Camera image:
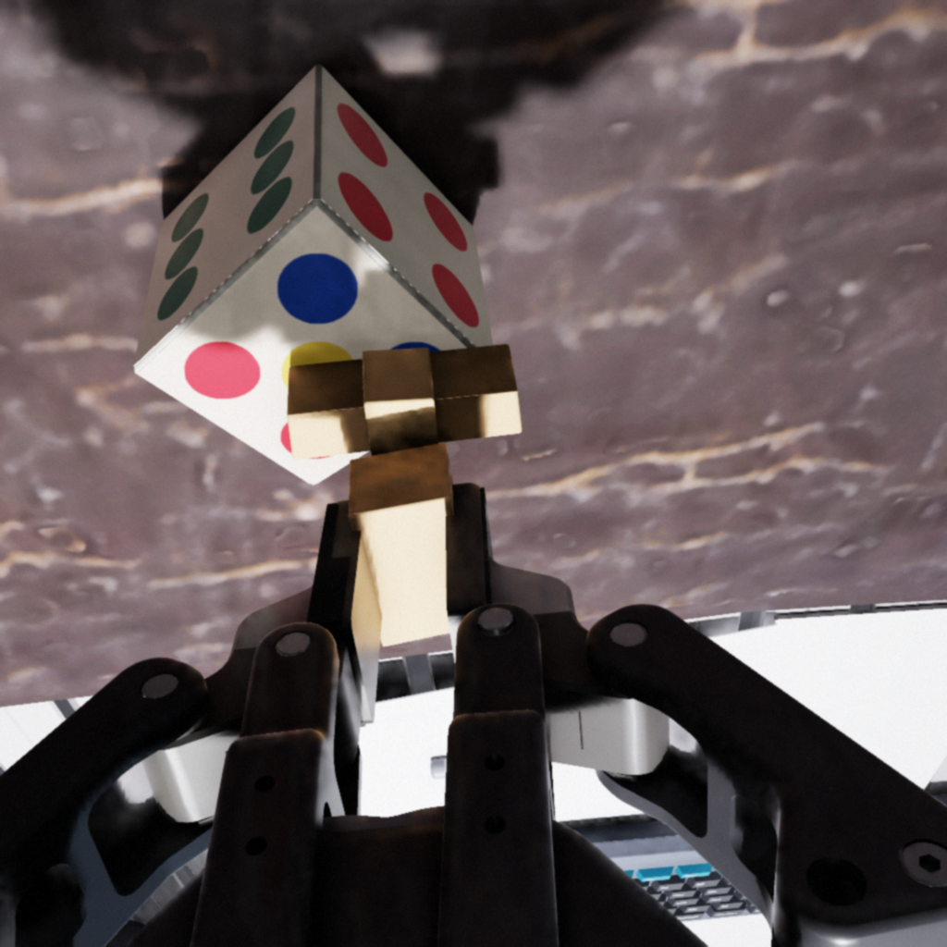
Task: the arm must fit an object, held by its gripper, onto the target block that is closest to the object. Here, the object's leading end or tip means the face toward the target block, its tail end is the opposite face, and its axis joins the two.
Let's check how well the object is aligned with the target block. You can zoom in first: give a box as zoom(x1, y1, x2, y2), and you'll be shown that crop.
zoom(190, 310, 520, 640)
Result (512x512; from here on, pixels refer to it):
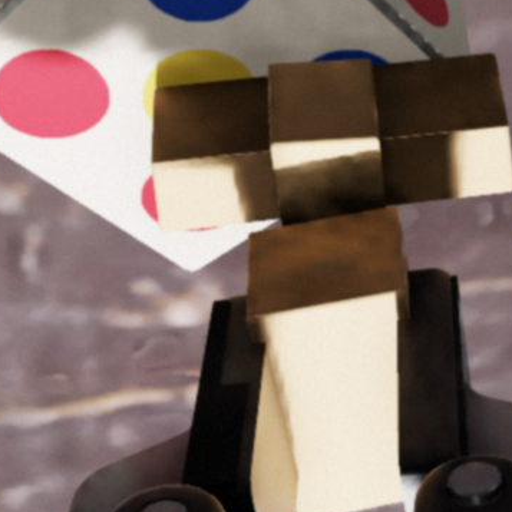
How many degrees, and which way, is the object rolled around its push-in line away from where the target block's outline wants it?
4° counterclockwise.
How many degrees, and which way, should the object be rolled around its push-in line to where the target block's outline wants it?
4° clockwise.
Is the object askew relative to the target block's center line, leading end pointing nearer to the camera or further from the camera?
further
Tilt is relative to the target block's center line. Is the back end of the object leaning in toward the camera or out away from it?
toward
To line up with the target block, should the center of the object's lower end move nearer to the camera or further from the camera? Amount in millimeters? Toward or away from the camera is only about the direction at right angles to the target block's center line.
5 mm nearer
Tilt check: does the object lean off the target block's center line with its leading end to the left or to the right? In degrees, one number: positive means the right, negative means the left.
1
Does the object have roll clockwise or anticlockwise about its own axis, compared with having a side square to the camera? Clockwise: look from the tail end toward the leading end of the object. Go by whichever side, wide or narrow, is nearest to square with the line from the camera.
anticlockwise
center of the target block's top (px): (339, 265)
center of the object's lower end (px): (344, 326)
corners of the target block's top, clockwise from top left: (266, 146), (381, 135), (403, 368), (304, 378)
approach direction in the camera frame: [-0.09, -0.72, 0.69]
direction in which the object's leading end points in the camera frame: [-0.08, -0.66, 0.74]
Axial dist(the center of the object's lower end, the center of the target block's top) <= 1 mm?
no
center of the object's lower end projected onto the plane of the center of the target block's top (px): (342, 291)
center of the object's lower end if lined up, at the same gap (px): (342, 300)
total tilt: 5 degrees
